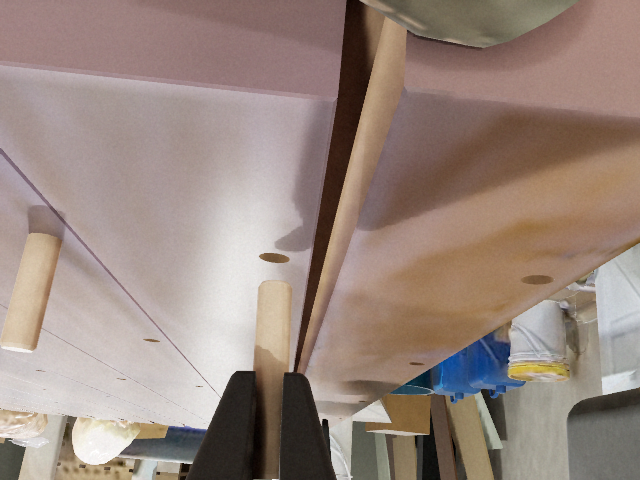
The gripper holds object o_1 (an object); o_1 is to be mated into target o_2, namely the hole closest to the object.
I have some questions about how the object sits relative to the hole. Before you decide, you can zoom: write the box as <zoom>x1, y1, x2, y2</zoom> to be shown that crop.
<zoom>90, 140, 430, 480</zoom>
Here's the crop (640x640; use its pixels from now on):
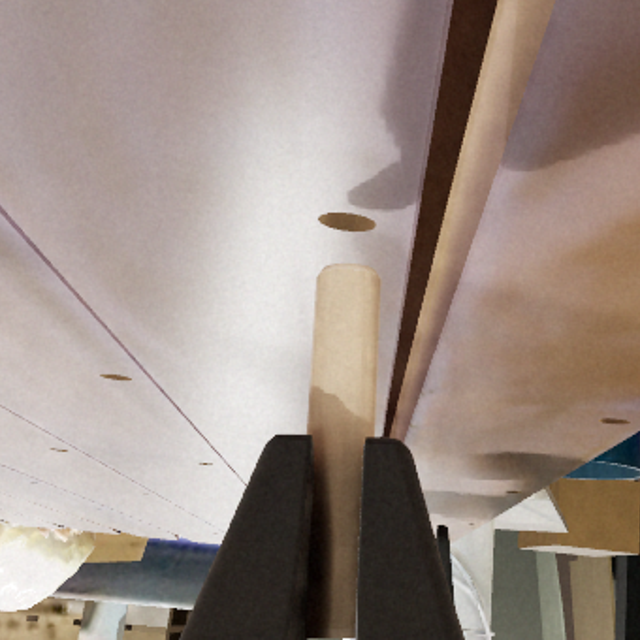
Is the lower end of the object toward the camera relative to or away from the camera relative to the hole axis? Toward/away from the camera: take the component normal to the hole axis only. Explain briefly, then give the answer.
Leading end at (349, 271), hole at (347, 222)
Gap along the axis ≈ 5.4 mm
Pushed straight in, it lands at (355, 213)
Its miss has a component of 10.1 px toward the camera
Scale that way ≈ 3.46 px/mm
Offset = 10.1 / 3.46 = 2.9 mm
Answer: toward
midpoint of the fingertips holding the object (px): (338, 472)
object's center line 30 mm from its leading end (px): (330, 638)
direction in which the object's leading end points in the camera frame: [0.02, -0.93, 0.36]
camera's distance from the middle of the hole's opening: 10.7 cm
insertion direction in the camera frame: [0.09, -0.94, 0.34]
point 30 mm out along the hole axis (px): (306, 565)
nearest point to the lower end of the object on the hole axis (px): (340, 278)
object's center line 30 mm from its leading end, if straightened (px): (306, 636)
